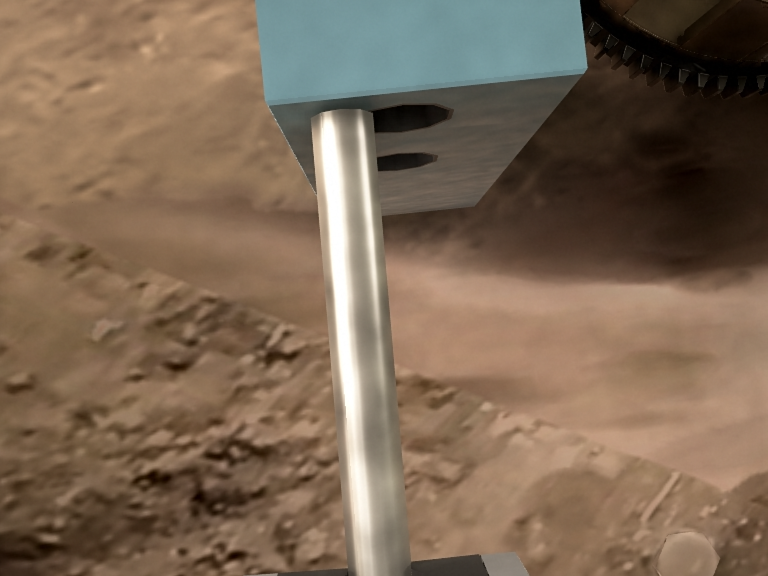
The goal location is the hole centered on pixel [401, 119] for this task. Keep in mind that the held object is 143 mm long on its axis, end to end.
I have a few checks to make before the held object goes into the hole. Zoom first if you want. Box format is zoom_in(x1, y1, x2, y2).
zoom_in(120, 0, 540, 420)
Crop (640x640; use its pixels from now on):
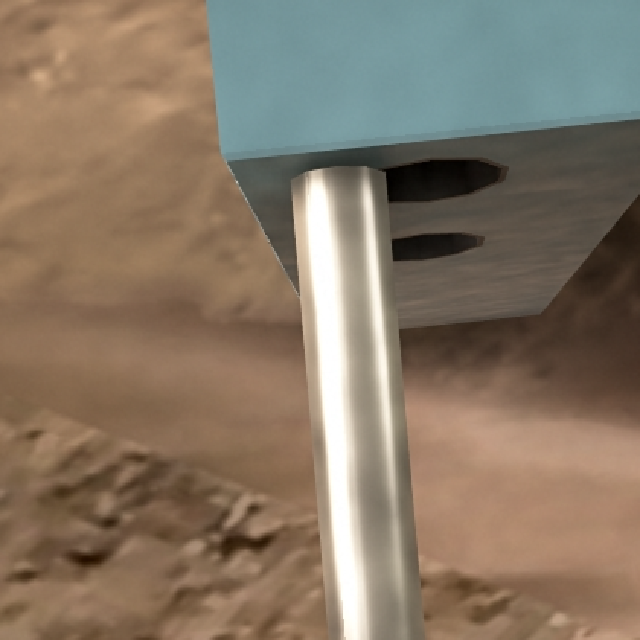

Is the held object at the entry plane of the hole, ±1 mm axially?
yes

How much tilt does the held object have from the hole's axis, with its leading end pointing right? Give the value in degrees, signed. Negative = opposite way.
1

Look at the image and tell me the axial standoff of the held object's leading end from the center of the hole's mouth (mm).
1 mm

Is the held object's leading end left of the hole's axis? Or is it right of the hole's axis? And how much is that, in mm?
left, 8 mm

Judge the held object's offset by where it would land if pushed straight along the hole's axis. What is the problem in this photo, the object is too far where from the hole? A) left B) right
A

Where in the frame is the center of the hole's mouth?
(428, 182)

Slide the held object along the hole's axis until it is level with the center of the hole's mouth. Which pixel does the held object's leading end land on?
(338, 173)

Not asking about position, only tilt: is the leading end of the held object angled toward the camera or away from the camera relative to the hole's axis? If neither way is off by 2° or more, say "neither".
neither

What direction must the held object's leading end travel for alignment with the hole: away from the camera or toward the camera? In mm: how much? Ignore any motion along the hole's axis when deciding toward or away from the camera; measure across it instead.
away, 6 mm

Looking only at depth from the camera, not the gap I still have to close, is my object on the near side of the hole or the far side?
It's on the near side.

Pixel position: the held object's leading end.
(338, 180)

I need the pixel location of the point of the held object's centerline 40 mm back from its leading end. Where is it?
(375, 618)

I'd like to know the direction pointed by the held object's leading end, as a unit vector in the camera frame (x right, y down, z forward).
[-0.08, -1.00, 0.04]
